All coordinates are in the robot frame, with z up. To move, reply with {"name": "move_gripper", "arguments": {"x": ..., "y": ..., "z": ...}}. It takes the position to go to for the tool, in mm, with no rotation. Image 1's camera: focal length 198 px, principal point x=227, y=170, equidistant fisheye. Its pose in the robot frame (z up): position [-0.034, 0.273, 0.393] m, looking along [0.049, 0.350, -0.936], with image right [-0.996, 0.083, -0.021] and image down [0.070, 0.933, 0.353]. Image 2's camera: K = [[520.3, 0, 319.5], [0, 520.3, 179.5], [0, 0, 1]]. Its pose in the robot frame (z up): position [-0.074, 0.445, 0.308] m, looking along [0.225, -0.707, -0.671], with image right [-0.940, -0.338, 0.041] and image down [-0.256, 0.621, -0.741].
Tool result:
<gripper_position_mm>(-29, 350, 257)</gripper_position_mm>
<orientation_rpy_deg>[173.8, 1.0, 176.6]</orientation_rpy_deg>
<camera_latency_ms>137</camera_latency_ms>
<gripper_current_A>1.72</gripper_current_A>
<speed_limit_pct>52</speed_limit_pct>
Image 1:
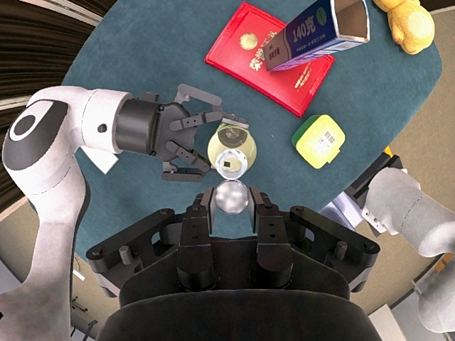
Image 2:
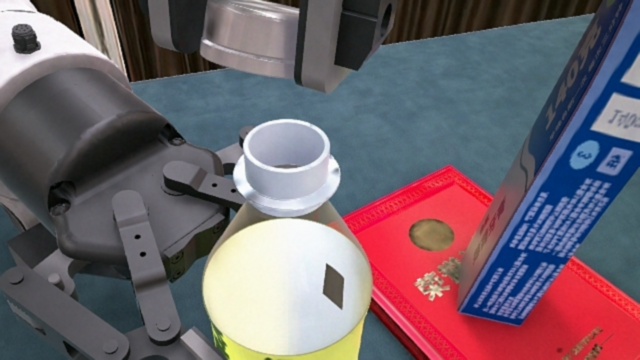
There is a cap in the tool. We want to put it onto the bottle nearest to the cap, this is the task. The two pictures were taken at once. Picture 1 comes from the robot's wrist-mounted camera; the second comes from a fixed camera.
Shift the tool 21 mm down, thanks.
{"name": "move_gripper", "arguments": {"x": -29, "y": 350, "z": 236}}
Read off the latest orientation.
[173.8, 1.0, 176.6]
